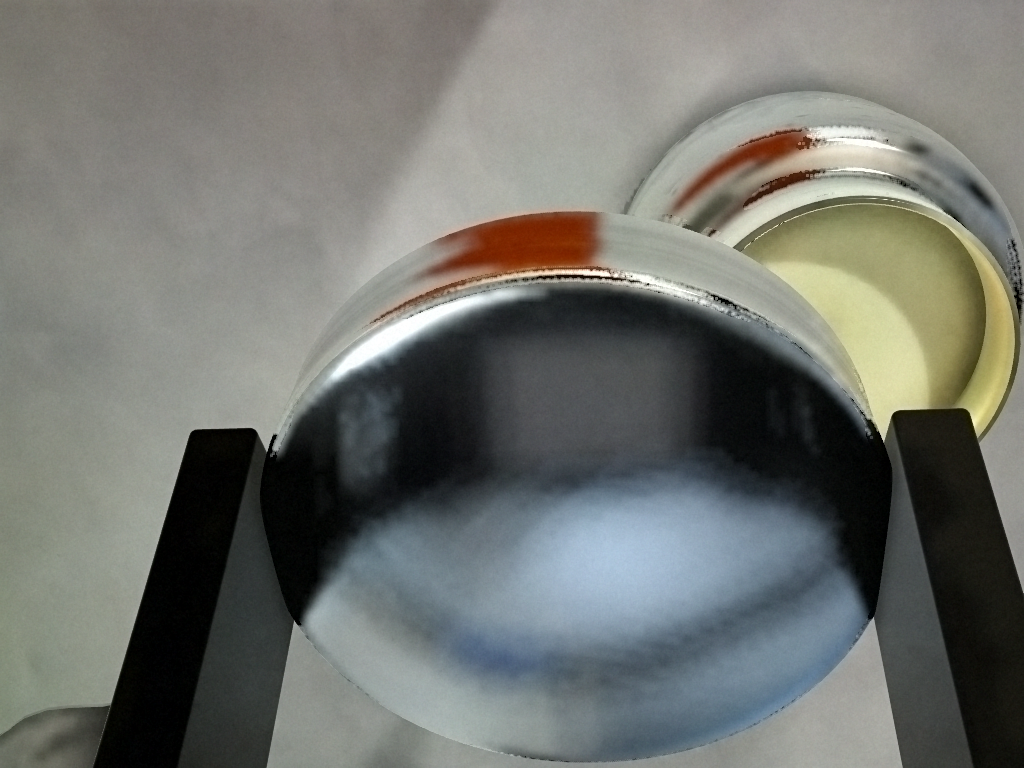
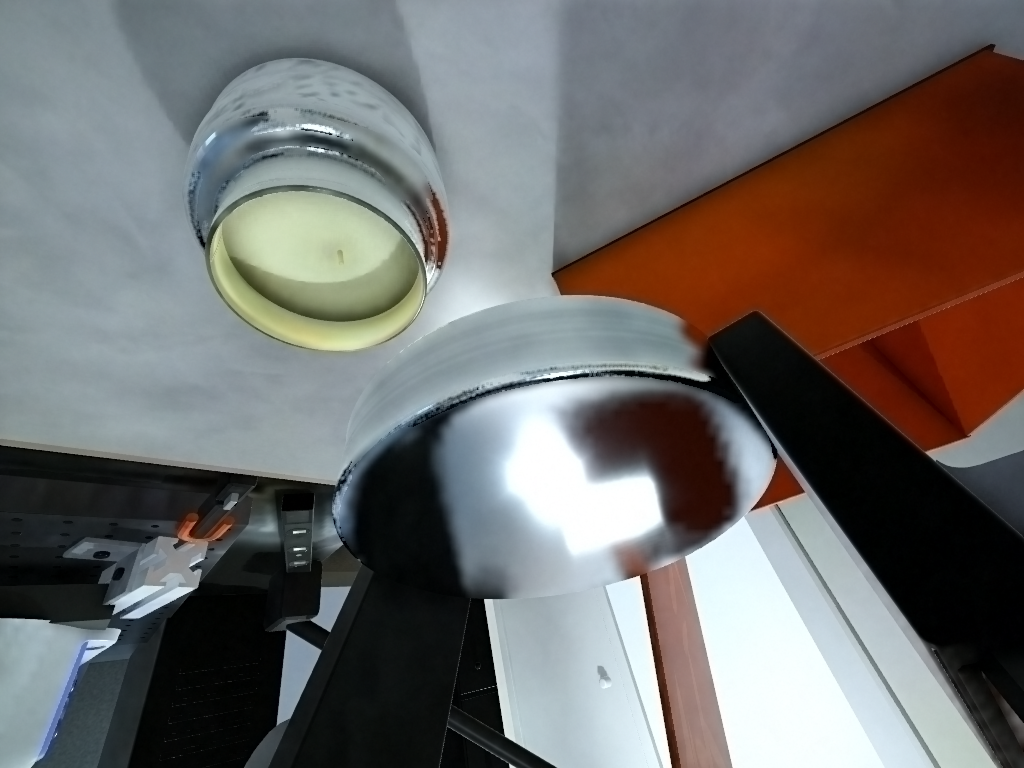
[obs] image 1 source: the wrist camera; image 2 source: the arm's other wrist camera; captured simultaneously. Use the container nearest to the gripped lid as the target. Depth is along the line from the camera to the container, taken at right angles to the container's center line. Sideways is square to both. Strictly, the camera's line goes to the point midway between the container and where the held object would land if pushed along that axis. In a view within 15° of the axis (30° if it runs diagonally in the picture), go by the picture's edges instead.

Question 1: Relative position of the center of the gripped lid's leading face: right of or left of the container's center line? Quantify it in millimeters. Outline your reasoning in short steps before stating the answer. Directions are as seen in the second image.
Leading end at (544,454), container at (326,285)
Gap along the axis ≈ 74.5 mm
Pushed straight on, it lands at (476,218)
Its miss has a component of 154.5 px right
Scale that way ≈ 3.6 px/mm
Offset = 154.5 / 3.6 = 42.9 mm
=> right, 42.9 mm

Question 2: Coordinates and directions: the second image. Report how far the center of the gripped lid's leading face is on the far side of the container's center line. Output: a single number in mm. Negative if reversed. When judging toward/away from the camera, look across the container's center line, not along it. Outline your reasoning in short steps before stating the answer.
The second image: leading end at (544,454), container at (326,285)
The first image: leading end at (574,479), container at (847,361)
Let g be the gap along the axis, d the offset away from the second image's camera, and s the offset to the right in the second image
s ≈ 42.9 mm
In the second image it looks 21.6 mm out along the axis: 0.63 g + 0.75 d - 0.2 s = 21.6
In the first image it looks -30.9 mm across the axis (right is positive): 0.98 d - 0.21 s = -30.9
Solving: g = 74.5 mm, d = -22.3 mm
=> -22.3

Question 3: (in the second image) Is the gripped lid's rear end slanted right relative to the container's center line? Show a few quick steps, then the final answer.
Leading end at (544,454)
10 mm back along its center line: (554,507)
If it were straight, that would be at (560,510)
The difference has a component of 7.7 px left
At about 6.15 px/mm, that's 7.7 / 6.15 = 1.3 mm
Its rear end leans asin(1.3 / 10) = 7° that way, so its leading end points right
=> no

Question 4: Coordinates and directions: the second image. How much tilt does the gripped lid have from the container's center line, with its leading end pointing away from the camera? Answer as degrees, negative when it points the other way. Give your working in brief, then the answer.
Leading end at (544,454)
10 mm back along its center line: (554,507)
If it were straight, that would be at (560,510)
The difference has a component of 3.8 px towards the camera
At about 2.92 px/mm, that's 3.8 / 2.92 = 1.3 mm
Its rear end leans asin(1.3 / 10) = 7° that way, so its leading end points away from the camera
=> 7
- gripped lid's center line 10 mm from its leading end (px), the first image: (572,539)
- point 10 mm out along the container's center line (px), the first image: (860,382)
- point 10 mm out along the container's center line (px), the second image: (324,308)
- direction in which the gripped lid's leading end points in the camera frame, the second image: [-0.10, -0.70, 0.71]
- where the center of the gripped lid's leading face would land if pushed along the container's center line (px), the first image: (583,285)

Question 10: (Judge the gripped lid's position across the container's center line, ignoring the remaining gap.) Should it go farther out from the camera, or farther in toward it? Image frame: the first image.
Farther out from the camera, 28.7 mm.

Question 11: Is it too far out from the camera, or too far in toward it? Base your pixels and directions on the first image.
Too far in toward the camera, 28.7 mm.

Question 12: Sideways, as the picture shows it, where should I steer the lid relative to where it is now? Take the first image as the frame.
Further right

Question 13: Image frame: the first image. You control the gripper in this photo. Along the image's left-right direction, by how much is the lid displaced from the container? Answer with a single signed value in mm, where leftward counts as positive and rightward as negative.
+39.1 mm
